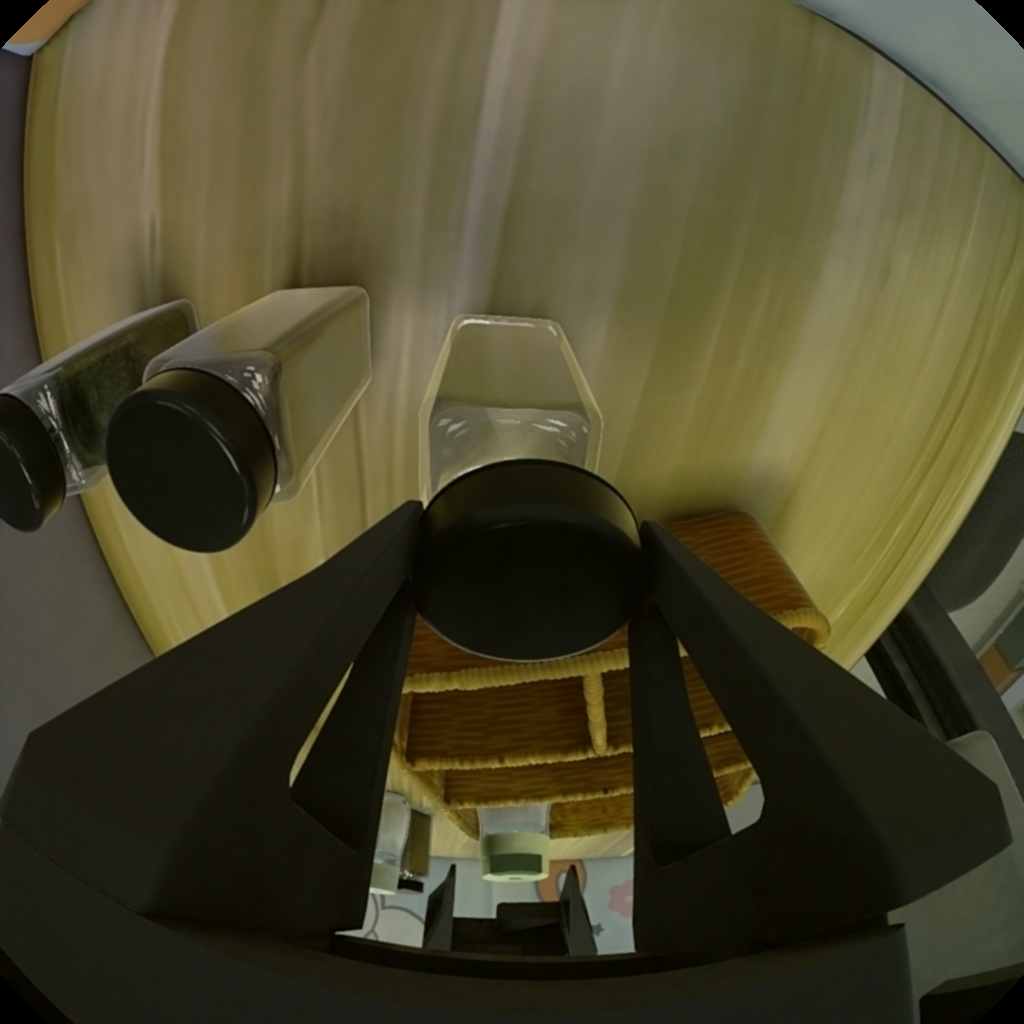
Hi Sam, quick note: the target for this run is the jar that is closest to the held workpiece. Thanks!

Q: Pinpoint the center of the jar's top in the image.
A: x=507, y=536

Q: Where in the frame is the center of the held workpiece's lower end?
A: x=527, y=549

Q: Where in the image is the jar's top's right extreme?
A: x=599, y=532

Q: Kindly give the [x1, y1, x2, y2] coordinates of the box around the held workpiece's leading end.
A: [417, 456, 638, 615]

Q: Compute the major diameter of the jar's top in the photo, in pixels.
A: 184 px

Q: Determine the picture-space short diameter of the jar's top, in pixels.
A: 142 px

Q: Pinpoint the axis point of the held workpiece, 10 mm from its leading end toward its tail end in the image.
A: x=529, y=588

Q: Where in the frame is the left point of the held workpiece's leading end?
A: x=418, y=551

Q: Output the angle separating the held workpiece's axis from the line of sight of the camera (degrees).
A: 45.6°

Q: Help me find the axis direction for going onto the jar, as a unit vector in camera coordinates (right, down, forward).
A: [-0.02, -0.59, 0.80]

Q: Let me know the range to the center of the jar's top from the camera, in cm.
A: 9.7 cm

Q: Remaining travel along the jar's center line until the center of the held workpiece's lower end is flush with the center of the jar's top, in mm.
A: 4.4 mm

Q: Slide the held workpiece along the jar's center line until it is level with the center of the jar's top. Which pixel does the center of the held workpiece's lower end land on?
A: x=527, y=534

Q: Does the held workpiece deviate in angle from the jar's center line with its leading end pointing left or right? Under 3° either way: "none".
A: none

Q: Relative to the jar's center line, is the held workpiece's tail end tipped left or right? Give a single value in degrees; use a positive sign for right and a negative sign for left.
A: -1.3

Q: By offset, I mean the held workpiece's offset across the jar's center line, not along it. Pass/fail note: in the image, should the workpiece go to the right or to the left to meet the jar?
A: To the left

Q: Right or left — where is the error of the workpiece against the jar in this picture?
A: Right

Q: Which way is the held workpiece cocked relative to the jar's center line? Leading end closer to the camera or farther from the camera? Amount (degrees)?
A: closer, 4.6°

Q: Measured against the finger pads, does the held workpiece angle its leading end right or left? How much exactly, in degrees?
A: left, 2.6°
